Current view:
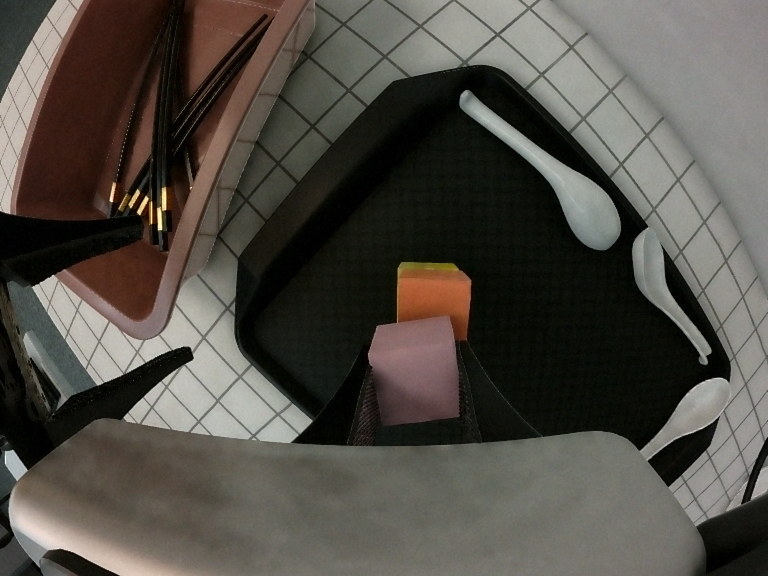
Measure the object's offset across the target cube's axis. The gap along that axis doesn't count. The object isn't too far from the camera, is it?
Yes, it is.
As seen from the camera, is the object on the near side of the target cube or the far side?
far
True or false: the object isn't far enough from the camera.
False
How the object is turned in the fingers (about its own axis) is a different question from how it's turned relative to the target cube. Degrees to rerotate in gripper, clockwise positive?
+6°
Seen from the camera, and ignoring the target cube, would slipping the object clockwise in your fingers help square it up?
Yes
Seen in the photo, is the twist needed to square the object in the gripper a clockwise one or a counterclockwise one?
It's a clockwise twist.
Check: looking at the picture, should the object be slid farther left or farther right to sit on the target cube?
Farther right
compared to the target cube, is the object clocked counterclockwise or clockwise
counterclockwise
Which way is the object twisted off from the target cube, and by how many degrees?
Counterclockwise, 11°
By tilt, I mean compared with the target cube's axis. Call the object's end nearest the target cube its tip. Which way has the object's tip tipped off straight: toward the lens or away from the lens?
Toward the lens, by 4°.
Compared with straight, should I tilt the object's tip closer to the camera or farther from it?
Farther from the camera.
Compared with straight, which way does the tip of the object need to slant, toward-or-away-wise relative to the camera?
Away from the camera
